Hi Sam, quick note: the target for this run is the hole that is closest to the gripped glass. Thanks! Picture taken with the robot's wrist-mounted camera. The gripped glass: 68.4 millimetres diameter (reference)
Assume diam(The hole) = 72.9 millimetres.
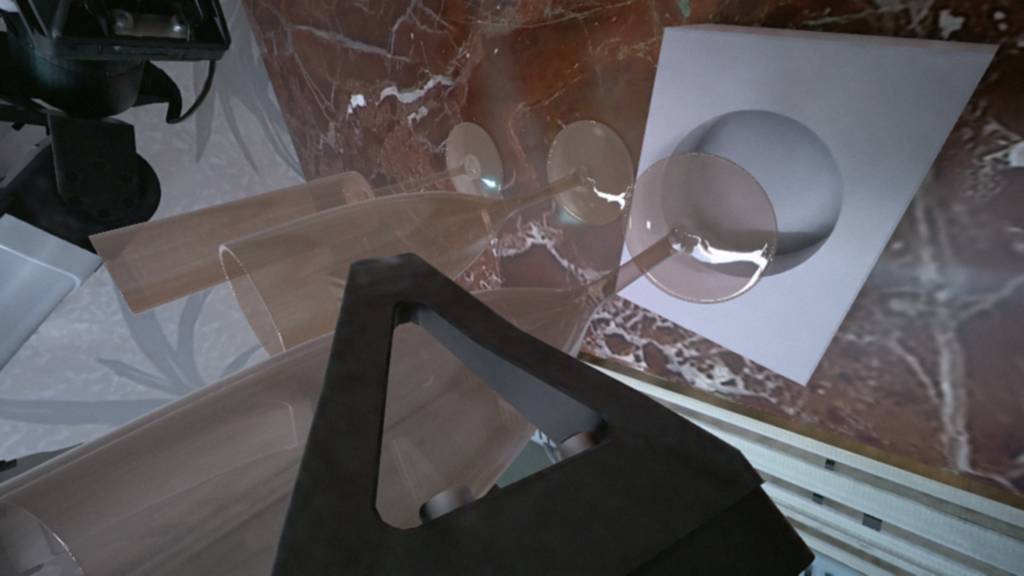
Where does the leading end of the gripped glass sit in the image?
(692, 231)

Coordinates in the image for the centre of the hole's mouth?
(739, 199)

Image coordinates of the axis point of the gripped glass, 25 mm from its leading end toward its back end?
(663, 249)

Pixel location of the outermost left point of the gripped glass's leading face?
(625, 209)

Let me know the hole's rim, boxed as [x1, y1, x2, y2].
[660, 109, 841, 277]

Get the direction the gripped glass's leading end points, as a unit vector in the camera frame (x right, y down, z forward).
[0.70, -0.38, 0.60]

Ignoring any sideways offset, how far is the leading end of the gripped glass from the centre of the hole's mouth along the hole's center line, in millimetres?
15.2 mm

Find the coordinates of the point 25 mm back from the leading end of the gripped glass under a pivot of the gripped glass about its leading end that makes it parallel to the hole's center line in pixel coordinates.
(664, 250)

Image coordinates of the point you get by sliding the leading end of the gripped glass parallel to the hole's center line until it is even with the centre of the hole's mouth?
(706, 220)

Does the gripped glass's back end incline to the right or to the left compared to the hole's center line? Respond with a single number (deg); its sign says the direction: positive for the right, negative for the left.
-1

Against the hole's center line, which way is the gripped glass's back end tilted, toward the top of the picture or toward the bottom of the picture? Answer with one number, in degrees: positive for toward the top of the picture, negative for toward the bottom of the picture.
1

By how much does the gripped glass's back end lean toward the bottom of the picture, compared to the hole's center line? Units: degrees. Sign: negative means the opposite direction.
-1

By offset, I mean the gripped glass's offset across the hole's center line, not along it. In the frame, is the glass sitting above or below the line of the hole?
Below
